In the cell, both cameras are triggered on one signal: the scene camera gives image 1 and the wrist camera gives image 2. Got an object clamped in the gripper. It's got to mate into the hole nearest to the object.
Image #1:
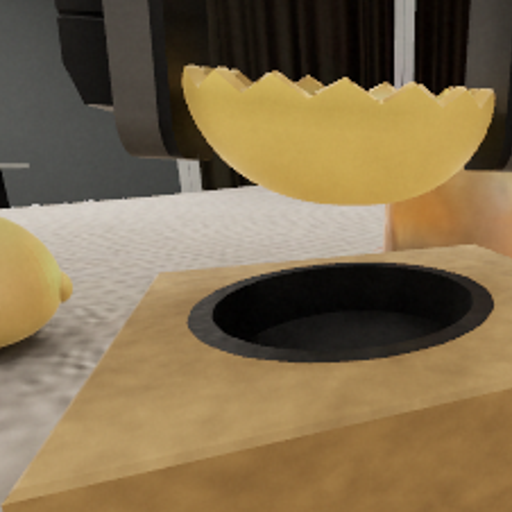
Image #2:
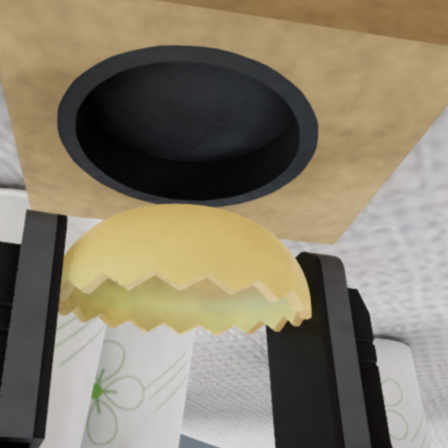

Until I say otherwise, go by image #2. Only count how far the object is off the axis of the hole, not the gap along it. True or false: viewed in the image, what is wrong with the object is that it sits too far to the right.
True
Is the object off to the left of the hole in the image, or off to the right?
It's off to the right.
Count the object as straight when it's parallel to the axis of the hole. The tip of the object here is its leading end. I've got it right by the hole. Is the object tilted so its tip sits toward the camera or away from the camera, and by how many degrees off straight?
Tip toward the camera, 9°
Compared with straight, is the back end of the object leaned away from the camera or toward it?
Away from the camera
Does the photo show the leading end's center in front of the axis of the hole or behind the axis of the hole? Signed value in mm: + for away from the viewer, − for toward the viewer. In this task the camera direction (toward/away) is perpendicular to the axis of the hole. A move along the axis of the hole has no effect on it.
-0.5
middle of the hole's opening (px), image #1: (347, 296)
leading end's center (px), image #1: (345, 193)
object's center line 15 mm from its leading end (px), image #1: (346, 102)
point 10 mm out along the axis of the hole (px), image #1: (345, 243)
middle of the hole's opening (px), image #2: (187, 142)
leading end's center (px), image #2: (186, 221)
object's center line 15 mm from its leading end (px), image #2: (181, 297)
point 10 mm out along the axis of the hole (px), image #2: (185, 183)
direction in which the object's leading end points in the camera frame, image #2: [0.04, -0.96, 0.28]
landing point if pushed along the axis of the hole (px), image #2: (191, 141)
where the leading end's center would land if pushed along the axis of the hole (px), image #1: (350, 295)
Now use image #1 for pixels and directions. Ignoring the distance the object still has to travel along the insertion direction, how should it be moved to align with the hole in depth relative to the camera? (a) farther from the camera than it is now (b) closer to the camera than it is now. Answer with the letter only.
b
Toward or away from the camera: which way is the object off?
Away from the camera
